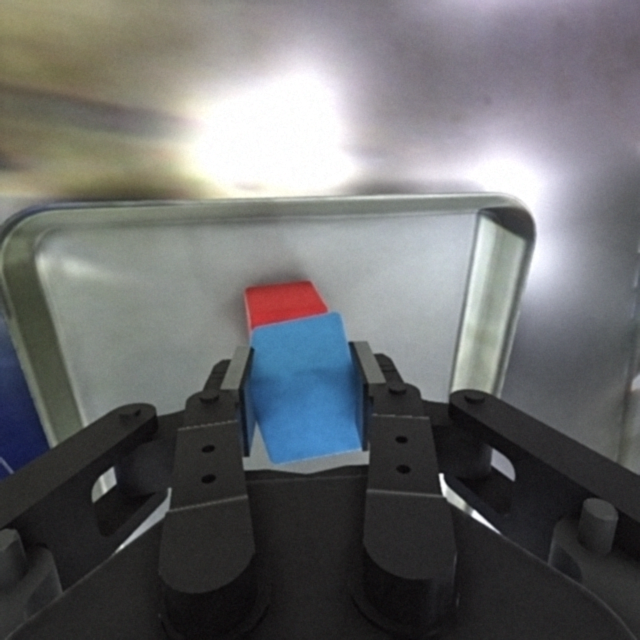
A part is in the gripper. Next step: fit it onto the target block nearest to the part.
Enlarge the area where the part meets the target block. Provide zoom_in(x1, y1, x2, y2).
zoom_in(180, 180, 420, 420)
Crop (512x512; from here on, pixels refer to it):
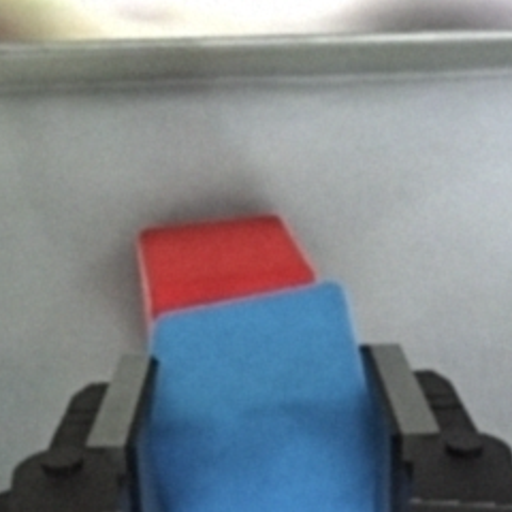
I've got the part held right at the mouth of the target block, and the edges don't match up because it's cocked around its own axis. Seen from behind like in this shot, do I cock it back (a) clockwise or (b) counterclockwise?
a
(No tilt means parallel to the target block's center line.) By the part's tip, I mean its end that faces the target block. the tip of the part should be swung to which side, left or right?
left
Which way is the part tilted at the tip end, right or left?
Right
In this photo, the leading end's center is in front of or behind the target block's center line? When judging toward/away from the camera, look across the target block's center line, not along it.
in front
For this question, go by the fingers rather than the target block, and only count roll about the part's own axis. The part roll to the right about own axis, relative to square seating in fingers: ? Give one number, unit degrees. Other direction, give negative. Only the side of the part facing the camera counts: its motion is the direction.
-10
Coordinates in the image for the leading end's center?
[268, 381]
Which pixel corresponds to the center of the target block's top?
[240, 362]
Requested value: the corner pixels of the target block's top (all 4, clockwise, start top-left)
[152, 292], [316, 272], [318, 423], [169, 447]
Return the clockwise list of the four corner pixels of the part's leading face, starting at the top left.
[152, 311], [340, 274], [373, 444], [203, 476]
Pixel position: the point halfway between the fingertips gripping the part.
[264, 416]
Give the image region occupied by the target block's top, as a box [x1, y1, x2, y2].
[152, 272, 318, 447]
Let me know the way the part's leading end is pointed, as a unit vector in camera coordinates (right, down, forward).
[-0.05, -0.47, 0.88]
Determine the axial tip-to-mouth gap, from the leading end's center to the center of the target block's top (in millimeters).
30.8
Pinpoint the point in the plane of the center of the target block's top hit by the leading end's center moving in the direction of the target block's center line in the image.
[238, 307]
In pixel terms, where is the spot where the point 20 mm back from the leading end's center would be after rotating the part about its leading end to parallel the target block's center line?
[293, 442]
